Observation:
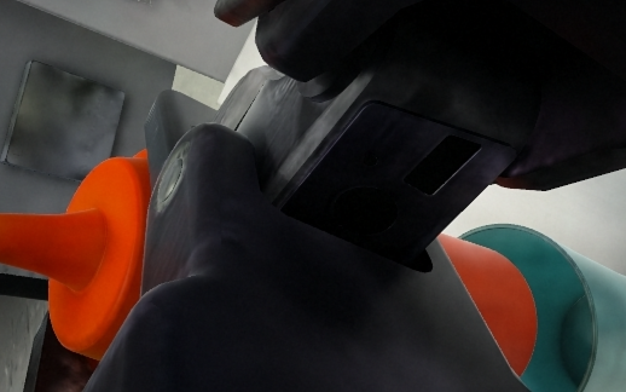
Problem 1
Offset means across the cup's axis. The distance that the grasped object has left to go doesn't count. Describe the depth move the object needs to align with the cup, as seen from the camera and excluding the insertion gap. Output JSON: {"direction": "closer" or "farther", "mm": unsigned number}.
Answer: {"direction": "closer", "mm": 2}
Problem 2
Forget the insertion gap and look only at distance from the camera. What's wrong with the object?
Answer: Too far from the camera.
